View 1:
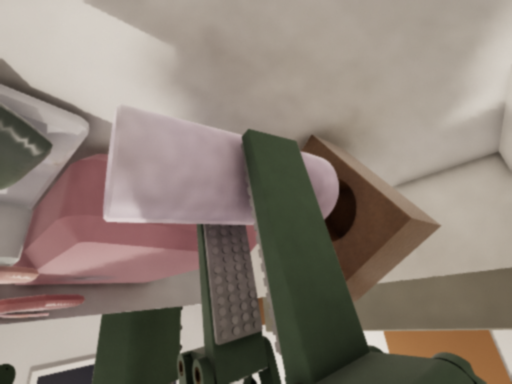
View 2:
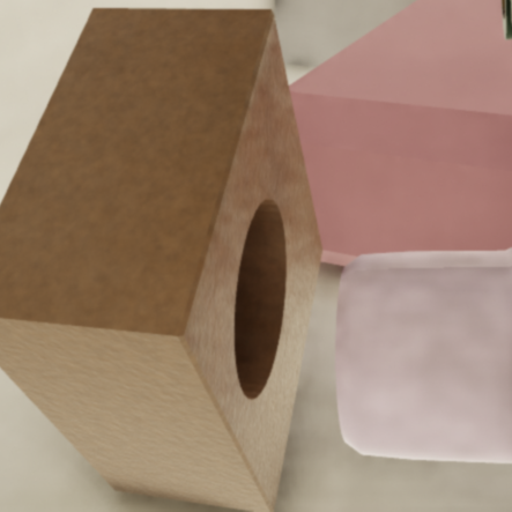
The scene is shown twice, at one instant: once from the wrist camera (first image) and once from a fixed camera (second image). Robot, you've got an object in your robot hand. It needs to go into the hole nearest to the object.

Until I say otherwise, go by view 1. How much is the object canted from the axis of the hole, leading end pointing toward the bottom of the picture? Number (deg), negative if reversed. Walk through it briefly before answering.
Leading end at (314,190)
50 mm back along its center line: (232,179)
If it were straight, that would be at (236,170)
The difference has a component of 9.9 px toward the bottom of the picture
At about 2.35 px/mm, that's 9.9 / 2.35 = 4.2 mm
Its tail end leans asin(4.2 / 50) = 5° that way, so its leading end points toward the top of the picture
Answer: -5
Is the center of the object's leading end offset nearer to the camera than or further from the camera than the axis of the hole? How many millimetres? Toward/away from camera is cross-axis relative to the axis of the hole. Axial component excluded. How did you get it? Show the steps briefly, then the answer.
View 1: leading end at (314,190), hole at (326,209)
View 2: leading end at (347,352), hole at (263,297)
Let g be the gap along the axis, d the offset away from view 1's camera, and s the offset downward in view 1
s ≈ -8.6 mm
In view 1 it looks 8.1 mm out along the axis: 0.62 g + 0.79 d + 0.04 s = 8.1
In view 2 it looks 16.5 mm out along the axis: 0.97 g + 0.24 d = 16.5
Solving: g = 17.8 mm, d = -3.3 mm
Answer: nearer, 3.3 mm
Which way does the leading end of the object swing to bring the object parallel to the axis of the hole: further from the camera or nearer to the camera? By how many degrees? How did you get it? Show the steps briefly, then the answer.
If it were straight, the object would be seen about 42° from end-on
It's seen about 43° from end-on
Its tail end leans 43 - 42 = 1° further from the camera, so its leading end points nearer to the camera
Answer: further, 1 degree
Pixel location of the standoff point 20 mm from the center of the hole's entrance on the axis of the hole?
(303,204)
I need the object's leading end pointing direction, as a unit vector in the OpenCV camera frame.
[0.83, 0.09, 0.55]
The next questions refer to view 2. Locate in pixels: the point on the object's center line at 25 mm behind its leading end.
(485,354)
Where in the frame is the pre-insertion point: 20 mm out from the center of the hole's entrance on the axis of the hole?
(364,306)
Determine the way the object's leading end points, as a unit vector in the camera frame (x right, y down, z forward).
[-0.98, 0.03, 0.20]
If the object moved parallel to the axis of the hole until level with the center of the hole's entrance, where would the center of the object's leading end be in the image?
(254,342)
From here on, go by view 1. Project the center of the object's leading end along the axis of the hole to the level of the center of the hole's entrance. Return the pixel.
(334,196)
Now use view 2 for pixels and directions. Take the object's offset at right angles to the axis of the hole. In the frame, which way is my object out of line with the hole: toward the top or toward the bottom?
bottom
